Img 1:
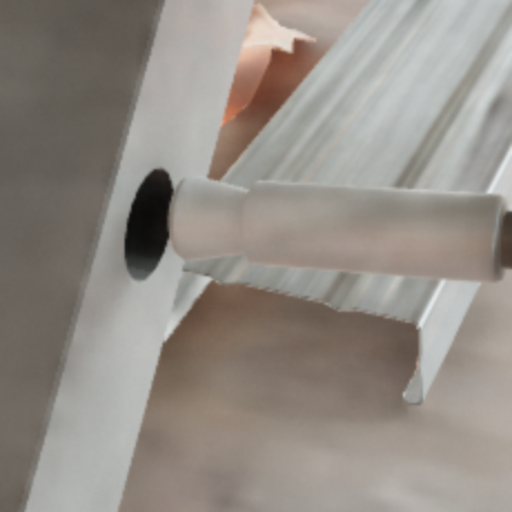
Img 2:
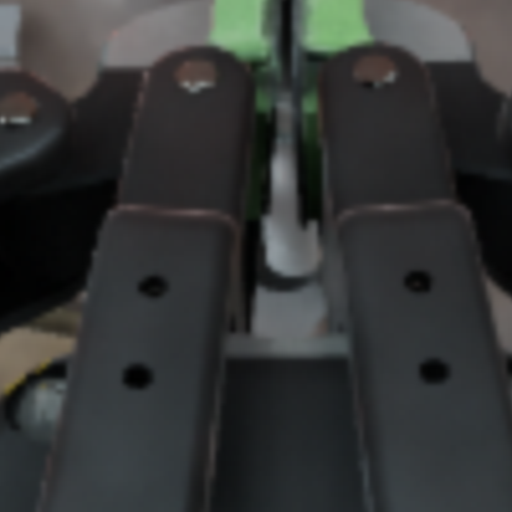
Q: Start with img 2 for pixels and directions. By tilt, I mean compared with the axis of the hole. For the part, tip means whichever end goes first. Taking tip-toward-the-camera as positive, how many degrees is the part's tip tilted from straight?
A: -7 degrees
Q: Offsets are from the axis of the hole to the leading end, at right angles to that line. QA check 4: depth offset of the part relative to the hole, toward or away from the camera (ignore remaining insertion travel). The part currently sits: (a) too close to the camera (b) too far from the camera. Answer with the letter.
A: a
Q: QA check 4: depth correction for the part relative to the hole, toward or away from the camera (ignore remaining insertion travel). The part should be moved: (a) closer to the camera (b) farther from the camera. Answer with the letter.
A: b
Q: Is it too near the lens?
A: Yes
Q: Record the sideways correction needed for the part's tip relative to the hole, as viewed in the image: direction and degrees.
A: Left, 3°
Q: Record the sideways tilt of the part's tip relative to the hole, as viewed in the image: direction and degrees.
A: Right, 3°
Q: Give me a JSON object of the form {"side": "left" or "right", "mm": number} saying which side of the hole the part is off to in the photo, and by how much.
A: {"side": "right", "mm": 2.0}
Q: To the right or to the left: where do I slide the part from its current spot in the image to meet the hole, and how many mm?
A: To the left, 2.0 mm
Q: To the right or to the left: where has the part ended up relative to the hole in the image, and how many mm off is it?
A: To the right, 2.0 mm
